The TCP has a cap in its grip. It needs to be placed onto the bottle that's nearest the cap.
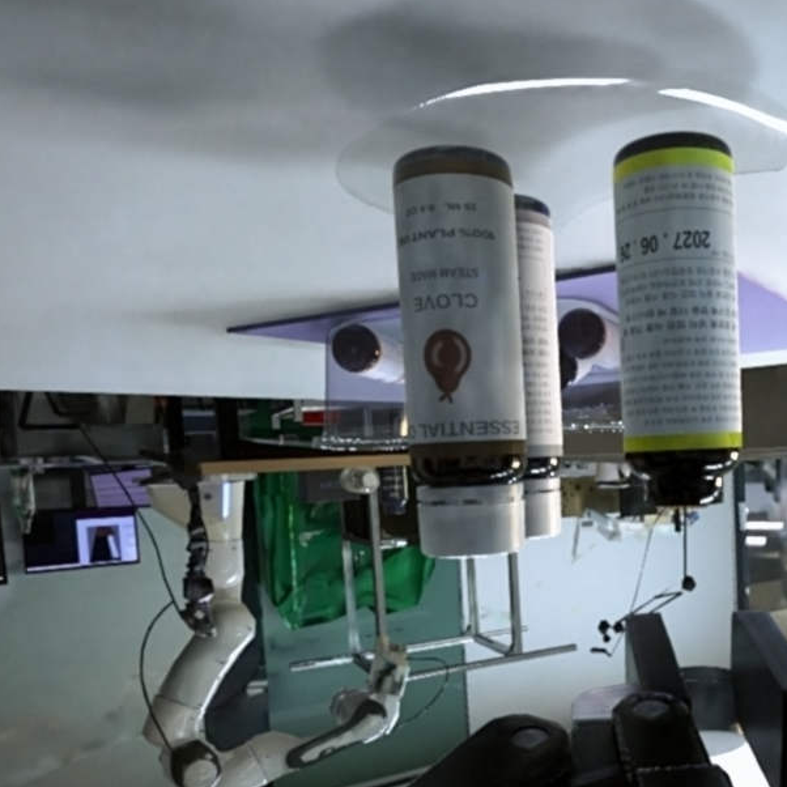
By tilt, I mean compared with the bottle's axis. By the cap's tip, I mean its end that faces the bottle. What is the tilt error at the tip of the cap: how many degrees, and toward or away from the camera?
35° away from the camera
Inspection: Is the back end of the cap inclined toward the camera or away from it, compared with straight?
The back end is inclined 35° toward the camera.
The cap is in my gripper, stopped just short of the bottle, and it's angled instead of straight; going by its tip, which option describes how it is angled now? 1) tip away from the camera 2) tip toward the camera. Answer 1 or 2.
1
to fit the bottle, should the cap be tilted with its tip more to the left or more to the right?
right
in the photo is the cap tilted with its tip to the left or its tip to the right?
left
